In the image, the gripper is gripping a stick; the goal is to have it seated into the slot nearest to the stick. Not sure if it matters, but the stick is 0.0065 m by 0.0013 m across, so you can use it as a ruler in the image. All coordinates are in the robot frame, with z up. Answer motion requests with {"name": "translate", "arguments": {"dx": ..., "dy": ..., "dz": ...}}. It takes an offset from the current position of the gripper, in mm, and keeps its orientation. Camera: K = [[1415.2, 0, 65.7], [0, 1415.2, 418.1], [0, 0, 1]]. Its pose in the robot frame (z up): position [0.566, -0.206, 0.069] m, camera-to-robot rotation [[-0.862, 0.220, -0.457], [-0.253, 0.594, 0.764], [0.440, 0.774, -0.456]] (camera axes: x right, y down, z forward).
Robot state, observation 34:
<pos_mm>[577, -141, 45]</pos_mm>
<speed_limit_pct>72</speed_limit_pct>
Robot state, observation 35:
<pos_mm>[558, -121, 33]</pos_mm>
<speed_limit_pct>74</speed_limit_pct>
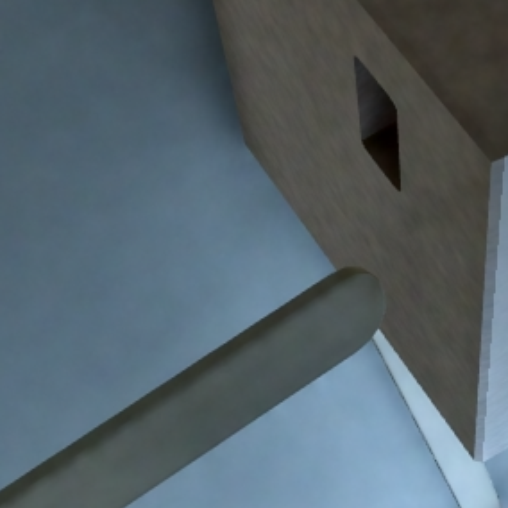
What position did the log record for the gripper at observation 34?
[577, -141, 45]
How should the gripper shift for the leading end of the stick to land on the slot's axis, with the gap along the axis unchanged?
{"name": "translate", "arguments": {"dx": 6, "dy": -9, "dz": -5}}
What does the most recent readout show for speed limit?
74%
